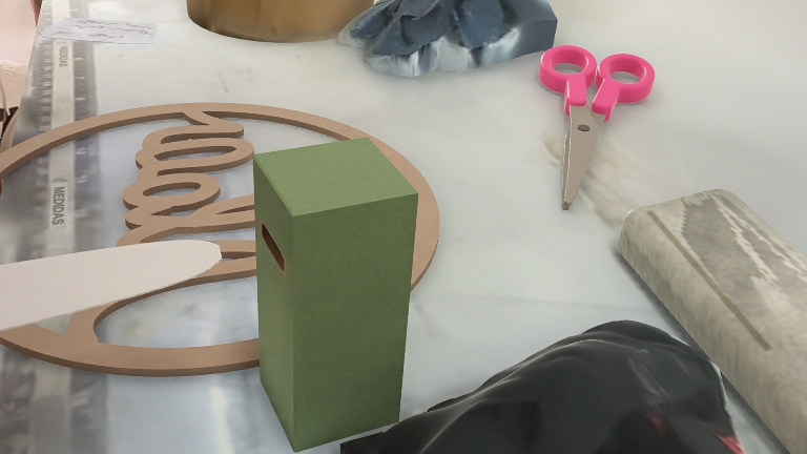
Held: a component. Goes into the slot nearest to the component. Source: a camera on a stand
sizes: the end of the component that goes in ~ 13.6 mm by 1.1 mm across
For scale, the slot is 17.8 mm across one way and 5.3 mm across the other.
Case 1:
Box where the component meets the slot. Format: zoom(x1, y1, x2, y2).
zoom(0, 40, 390, 430)
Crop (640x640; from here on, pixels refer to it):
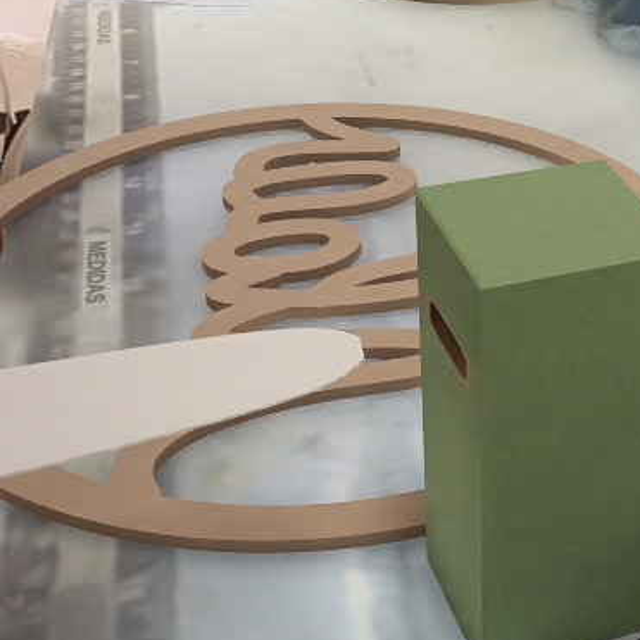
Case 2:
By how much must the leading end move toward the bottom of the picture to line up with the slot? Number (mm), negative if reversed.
+1.2
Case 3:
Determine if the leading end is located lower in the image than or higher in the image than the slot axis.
higher
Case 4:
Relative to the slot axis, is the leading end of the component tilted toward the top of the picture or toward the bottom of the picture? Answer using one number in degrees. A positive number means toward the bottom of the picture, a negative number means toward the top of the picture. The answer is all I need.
-1
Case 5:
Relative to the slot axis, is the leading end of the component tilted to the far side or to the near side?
near side
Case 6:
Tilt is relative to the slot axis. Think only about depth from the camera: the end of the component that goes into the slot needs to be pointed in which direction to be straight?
Away from the camera
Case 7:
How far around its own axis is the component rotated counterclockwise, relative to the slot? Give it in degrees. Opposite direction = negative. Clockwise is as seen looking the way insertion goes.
-13
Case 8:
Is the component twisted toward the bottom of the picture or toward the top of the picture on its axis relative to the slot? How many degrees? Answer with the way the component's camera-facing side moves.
down, 13°
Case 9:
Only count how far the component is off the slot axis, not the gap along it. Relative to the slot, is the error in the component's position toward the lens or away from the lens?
Toward the lens
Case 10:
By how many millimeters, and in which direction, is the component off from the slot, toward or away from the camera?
10.7 mm toward the camera
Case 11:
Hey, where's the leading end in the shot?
(362, 348)
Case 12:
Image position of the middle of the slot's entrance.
(447, 339)
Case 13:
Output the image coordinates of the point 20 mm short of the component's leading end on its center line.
(217, 378)
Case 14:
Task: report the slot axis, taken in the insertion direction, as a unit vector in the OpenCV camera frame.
[0.90, -0.18, 0.39]
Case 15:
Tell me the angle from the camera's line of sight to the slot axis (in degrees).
76°
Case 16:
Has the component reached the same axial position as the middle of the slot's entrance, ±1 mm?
no
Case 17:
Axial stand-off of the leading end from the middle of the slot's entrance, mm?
15.1 mm
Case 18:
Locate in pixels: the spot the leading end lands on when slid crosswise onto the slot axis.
(349, 359)
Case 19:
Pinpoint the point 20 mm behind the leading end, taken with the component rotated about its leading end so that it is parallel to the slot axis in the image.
(217, 376)
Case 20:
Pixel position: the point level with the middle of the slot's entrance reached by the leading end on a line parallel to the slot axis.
(464, 328)
